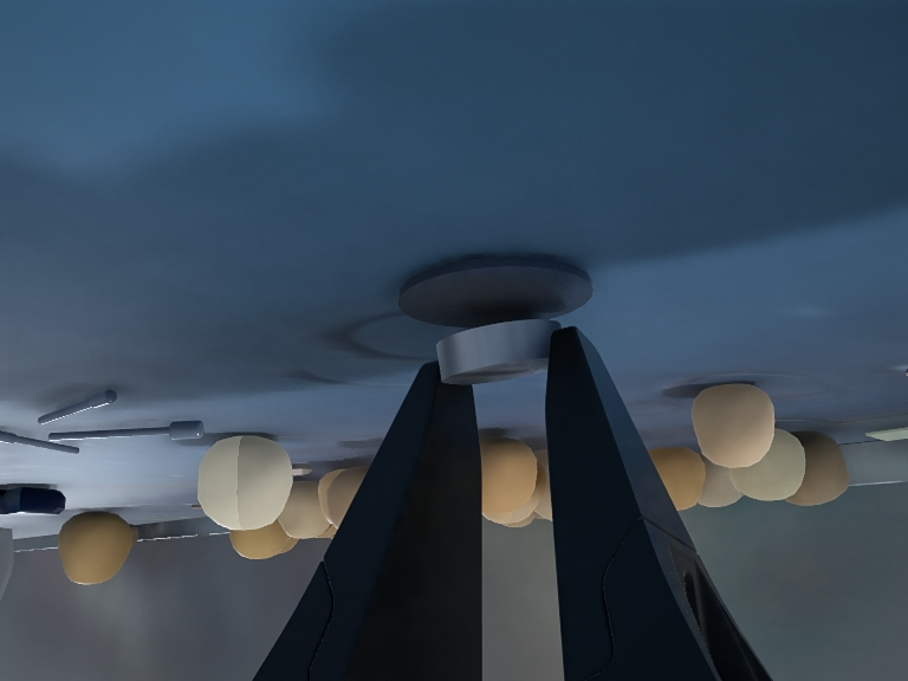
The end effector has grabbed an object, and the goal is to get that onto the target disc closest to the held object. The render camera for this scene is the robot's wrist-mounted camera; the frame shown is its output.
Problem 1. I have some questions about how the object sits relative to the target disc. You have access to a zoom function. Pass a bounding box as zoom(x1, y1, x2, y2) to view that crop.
zoom(310, 170, 660, 520)
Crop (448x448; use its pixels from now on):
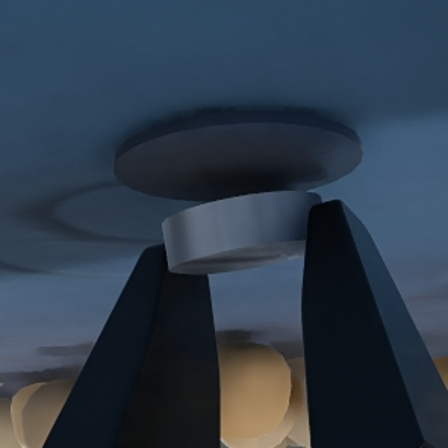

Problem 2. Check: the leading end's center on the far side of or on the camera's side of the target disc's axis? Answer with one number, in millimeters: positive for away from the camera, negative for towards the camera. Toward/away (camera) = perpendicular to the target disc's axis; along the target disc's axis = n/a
+5

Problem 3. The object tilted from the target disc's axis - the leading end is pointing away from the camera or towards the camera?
towards

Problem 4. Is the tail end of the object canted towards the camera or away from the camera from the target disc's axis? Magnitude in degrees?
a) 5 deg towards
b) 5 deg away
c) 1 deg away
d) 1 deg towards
b

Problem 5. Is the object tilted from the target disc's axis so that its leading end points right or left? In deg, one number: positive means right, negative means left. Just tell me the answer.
-6

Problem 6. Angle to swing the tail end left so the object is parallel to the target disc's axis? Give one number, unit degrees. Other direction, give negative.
+6
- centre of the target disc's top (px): (237, 167)
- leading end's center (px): (241, 212)
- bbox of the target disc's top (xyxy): [114, 123, 362, 202]
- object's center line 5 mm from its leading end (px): (248, 251)
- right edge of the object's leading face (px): (321, 198)
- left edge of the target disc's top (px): (113, 176)
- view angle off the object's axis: 79 deg
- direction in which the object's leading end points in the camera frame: [-0.16, -0.97, 0.19]
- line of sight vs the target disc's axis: 72 deg
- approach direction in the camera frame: [-0.05, -0.96, 0.26]
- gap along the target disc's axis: 4 mm
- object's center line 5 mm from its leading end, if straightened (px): (244, 251)
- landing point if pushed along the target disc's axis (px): (239, 179)
